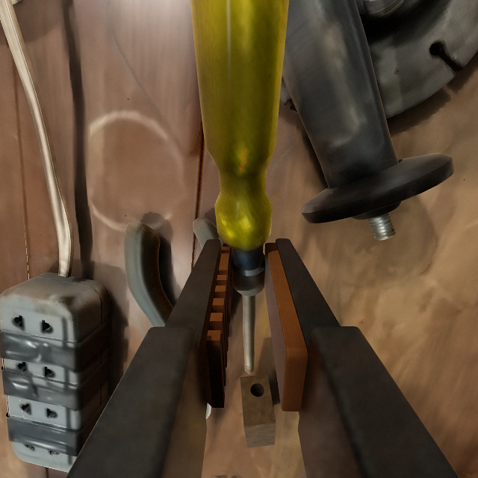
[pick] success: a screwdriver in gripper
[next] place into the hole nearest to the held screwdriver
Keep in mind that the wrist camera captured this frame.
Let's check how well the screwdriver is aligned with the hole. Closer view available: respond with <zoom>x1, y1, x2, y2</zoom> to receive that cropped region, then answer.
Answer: <zoom>200, 320, 300, 420</zoom>
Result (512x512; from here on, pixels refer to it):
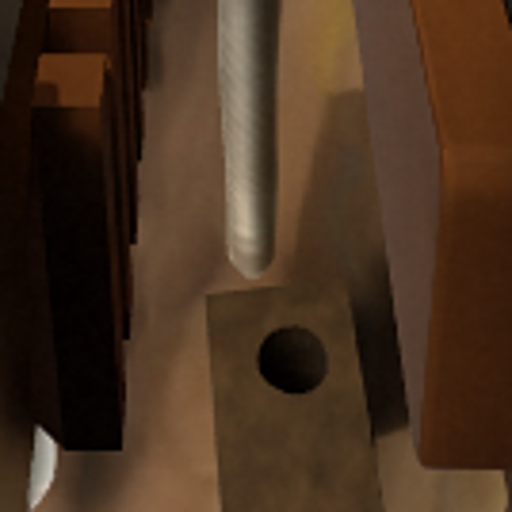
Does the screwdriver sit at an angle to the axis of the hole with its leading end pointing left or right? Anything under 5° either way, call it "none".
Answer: none
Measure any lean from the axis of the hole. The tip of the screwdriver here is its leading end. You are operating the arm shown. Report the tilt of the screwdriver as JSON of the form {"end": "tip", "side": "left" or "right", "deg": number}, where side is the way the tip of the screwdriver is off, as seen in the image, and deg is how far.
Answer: {"end": "tip", "side": "left", "deg": 3}
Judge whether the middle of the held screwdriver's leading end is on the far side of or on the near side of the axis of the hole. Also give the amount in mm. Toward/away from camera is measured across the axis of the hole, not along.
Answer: 5.9 mm to the far side
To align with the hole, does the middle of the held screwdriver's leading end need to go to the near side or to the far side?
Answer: near side
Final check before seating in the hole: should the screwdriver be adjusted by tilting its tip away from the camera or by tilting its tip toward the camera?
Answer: It should be adjusted by tilting its tip 3° toward the camera.
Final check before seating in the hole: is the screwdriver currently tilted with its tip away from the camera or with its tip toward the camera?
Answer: It is tilted with its tip 3° away from the camera.
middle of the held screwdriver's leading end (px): (252, 270)
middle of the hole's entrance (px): (292, 360)
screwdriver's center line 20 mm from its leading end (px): (253, 182)
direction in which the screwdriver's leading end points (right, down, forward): [0.02, 0.76, 0.65]
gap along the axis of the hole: 7.0 mm
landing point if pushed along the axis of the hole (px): (255, 300)
